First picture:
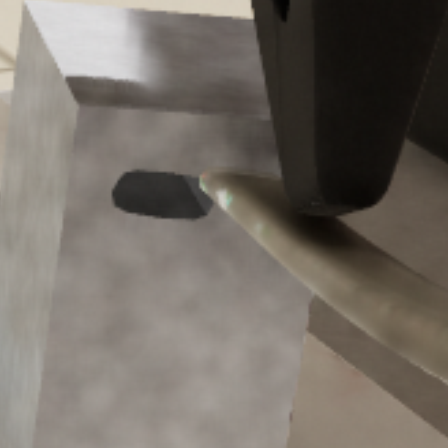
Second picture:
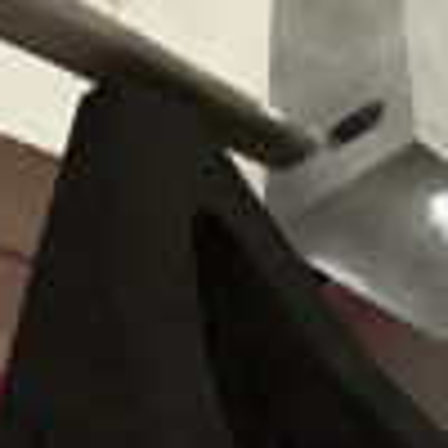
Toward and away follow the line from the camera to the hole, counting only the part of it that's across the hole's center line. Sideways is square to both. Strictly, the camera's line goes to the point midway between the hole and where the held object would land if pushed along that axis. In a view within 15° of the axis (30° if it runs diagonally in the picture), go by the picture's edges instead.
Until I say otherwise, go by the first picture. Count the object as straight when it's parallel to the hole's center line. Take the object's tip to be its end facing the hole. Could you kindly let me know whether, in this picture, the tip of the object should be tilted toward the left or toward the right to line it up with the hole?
The tip should be tilted toward the right.

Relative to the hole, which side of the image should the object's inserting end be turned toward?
Right

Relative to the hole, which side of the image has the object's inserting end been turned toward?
Left

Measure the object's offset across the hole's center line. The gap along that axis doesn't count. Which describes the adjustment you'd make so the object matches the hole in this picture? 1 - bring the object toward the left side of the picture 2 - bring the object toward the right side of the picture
1

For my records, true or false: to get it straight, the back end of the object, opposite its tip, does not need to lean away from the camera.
False
